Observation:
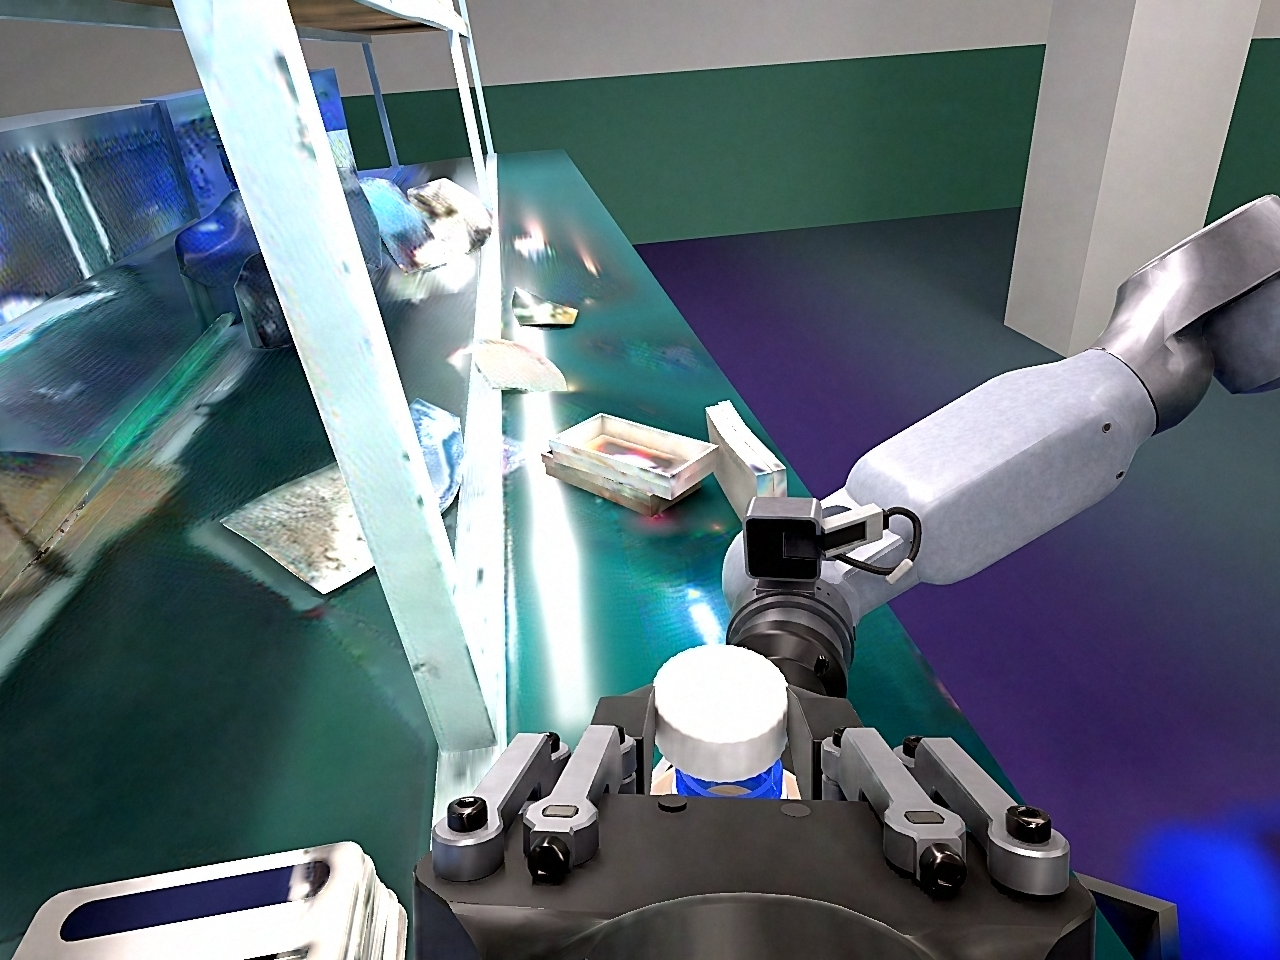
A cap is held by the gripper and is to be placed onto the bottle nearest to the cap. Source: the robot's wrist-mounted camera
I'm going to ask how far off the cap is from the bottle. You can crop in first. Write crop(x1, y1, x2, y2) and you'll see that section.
crop(590, 610, 890, 910)
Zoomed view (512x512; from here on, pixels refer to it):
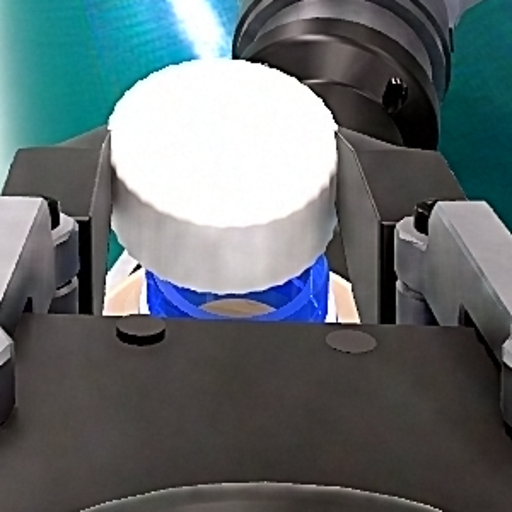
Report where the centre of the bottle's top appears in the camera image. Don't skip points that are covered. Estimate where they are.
(236,256)
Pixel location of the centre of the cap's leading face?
(221,203)
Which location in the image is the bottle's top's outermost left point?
(149,255)
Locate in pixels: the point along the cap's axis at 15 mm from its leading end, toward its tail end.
(222,133)
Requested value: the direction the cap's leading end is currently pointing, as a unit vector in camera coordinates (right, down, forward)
[0.04, 0.87, 0.48]
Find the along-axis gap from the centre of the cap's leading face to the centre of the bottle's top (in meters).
0.0212 m
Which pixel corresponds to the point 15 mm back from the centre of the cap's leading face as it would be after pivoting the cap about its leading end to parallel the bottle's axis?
(219,132)
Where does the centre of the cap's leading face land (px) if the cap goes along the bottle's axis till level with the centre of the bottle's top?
(223,295)
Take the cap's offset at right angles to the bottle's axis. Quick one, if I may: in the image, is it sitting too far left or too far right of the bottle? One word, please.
left
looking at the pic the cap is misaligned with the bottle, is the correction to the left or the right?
to the right
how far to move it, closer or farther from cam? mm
farther, 8.6 mm
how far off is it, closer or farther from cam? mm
closer, 8.6 mm
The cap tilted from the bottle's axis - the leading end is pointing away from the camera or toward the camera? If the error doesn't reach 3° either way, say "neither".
neither
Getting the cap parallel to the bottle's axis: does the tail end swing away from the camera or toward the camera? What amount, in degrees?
away, 1°
